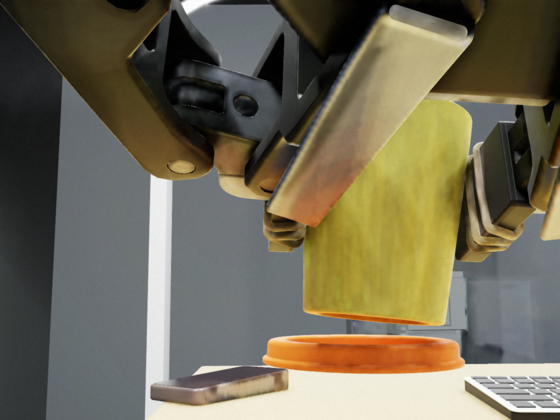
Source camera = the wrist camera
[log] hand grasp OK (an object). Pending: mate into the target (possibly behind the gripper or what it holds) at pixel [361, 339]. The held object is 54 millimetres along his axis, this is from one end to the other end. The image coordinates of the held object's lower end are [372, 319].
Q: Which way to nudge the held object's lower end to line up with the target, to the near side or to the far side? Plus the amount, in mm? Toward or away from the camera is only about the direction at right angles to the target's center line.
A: Unclear from this view: probably between 0.0 mm and 18.0 mm to the far side. I'd look again from closer, or from another side.

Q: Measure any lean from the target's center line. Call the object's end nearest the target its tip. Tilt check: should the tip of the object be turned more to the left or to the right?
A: right

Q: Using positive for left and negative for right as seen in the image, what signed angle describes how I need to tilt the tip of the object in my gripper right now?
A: -6°

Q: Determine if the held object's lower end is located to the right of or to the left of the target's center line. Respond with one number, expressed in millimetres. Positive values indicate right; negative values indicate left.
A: 3.0

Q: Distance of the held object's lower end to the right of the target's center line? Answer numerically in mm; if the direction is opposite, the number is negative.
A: 3.0

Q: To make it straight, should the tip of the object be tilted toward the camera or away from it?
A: The tip should be tilted 4° away from the camera.
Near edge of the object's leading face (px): [373, 315]
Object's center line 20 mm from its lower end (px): [378, 242]
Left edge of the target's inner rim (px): [287, 339]
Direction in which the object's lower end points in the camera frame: [-0.10, 0.97, -0.20]
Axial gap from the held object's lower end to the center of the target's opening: 5.5 mm
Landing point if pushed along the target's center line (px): [373, 341]
